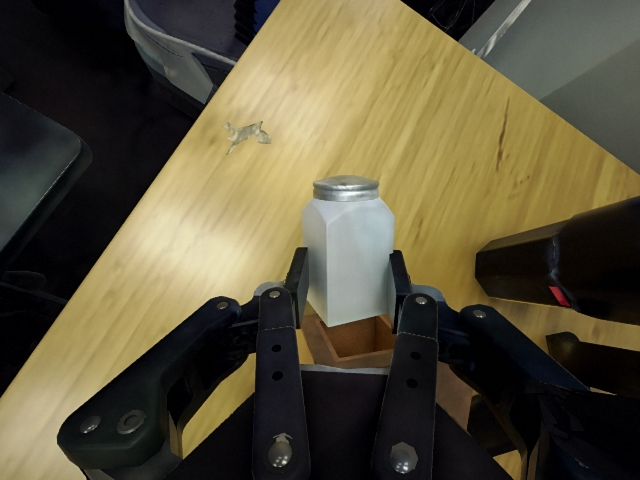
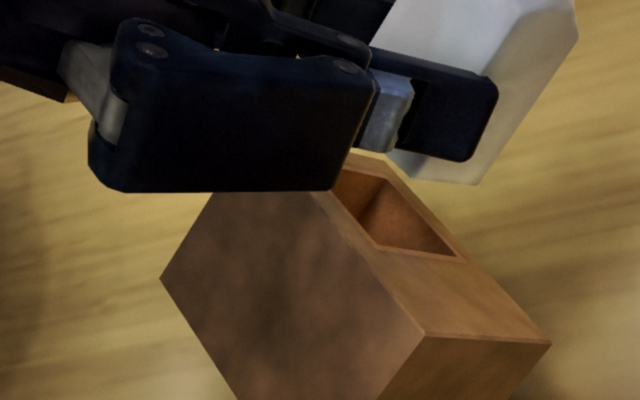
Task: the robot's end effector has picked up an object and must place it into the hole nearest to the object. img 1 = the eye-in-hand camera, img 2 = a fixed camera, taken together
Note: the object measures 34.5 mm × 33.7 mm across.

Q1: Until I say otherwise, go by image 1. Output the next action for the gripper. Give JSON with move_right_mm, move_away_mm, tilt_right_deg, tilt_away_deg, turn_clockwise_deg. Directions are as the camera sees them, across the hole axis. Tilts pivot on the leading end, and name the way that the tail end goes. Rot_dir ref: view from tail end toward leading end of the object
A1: {"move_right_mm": 8.4, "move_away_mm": 0.3, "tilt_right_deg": 1, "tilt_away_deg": 1, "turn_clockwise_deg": 6}
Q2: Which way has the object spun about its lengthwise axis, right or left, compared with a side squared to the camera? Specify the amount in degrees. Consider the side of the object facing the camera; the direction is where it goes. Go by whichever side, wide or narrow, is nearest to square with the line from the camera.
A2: right, 26°
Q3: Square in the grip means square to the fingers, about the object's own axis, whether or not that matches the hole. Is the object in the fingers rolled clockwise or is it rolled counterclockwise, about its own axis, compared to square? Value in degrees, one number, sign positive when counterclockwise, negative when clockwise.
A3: 27
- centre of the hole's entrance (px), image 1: [359, 332]
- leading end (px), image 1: [345, 304]
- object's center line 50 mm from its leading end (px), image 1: [345, 212]
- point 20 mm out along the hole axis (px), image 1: [361, 299]
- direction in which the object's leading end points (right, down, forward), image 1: [0.02, 0.96, 0.29]
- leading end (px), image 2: [405, 147]
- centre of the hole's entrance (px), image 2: [382, 209]
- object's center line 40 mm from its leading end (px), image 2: [484, 25]
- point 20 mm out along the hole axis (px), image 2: [422, 152]
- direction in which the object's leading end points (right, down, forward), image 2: [-0.50, 0.79, 0.35]
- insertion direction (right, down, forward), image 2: [-0.52, 0.78, 0.35]
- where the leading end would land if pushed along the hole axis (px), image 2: [373, 193]
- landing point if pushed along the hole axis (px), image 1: [344, 332]
